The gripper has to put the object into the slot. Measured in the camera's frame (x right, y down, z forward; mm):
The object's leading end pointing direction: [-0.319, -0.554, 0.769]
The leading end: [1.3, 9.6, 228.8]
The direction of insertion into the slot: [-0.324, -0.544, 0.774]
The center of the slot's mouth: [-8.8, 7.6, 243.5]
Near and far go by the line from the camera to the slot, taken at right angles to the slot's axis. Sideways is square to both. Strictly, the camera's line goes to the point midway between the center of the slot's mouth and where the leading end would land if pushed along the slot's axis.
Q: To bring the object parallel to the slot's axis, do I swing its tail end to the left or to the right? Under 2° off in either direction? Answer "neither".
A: neither

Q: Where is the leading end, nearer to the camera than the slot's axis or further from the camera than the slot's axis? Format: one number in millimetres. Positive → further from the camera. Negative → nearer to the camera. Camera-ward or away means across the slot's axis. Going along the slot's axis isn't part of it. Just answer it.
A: -4.4

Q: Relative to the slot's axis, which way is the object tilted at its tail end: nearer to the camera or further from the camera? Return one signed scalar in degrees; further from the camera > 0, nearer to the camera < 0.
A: 0

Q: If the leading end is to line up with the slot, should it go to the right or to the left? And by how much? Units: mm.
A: left, 7.5 mm
